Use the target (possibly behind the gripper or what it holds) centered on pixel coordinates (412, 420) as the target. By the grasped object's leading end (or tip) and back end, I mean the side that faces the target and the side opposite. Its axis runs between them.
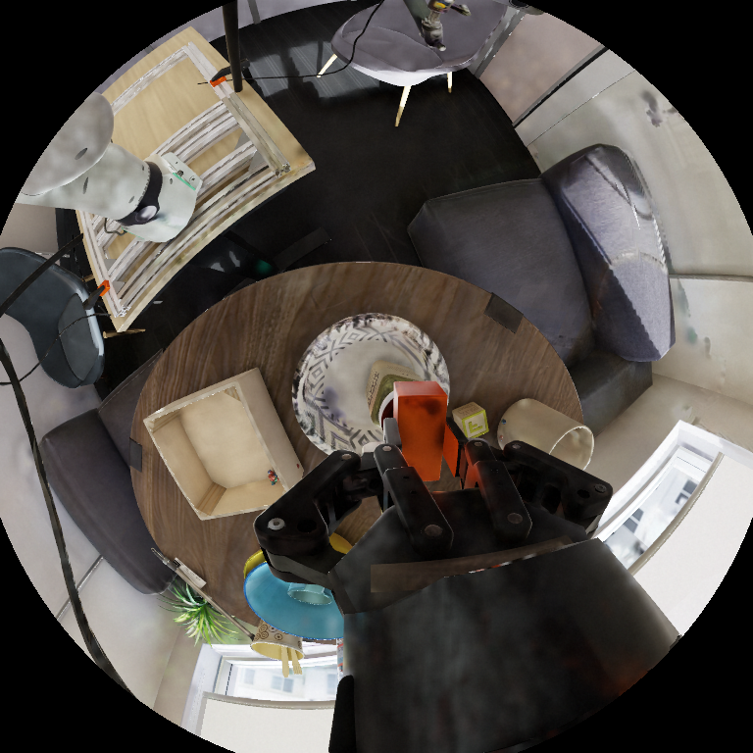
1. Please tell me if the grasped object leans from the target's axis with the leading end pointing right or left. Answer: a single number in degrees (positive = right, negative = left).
4.9
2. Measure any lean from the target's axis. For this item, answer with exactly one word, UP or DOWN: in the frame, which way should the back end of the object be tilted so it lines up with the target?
UP
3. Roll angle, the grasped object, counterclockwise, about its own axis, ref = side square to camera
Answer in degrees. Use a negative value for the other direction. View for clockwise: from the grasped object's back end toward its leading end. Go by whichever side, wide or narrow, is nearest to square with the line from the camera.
-19.3
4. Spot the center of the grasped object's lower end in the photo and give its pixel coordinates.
x=414, y=422
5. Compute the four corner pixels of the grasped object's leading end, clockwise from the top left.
x=393, y=381, x=436, y=380, x=431, y=457, x=392, y=459
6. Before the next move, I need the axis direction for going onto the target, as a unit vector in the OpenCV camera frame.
[-0.11, -0.22, 0.97]
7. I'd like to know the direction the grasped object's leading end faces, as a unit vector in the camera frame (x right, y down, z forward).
[-0.02, -0.27, 0.96]
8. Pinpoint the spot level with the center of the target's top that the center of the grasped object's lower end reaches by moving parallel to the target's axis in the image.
x=413, y=420
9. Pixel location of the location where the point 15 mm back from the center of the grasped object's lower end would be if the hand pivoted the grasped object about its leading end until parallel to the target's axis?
x=419, y=430
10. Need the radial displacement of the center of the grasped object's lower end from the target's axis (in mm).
1 mm
